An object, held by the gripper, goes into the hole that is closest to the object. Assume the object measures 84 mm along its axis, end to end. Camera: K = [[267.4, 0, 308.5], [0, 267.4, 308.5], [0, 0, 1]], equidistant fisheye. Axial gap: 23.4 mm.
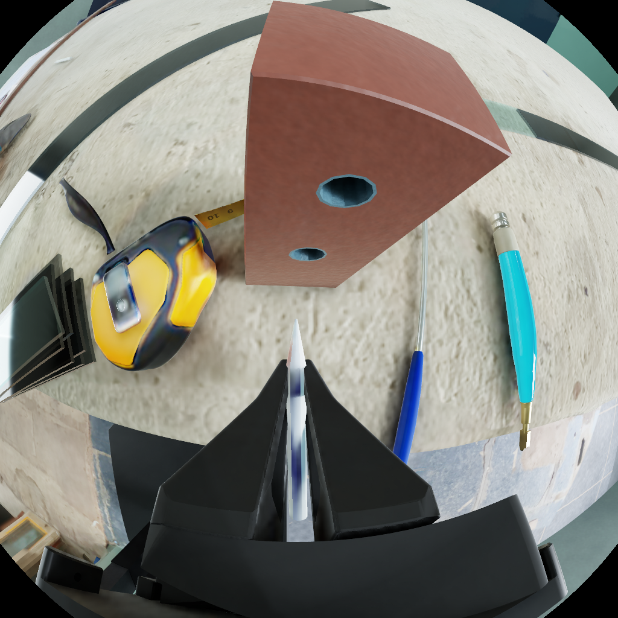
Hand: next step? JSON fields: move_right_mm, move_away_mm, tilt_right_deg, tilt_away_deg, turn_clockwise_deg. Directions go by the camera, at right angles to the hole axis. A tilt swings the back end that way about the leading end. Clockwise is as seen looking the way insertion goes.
{"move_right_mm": 4.7, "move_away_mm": -7.2, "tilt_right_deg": 1, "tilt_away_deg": 0, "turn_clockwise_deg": 0}
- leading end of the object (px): [296, 319]
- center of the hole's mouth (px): [307, 254]
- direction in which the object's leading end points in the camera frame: [-0.01, -0.99, 0.16]
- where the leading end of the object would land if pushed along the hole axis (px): [295, 261]
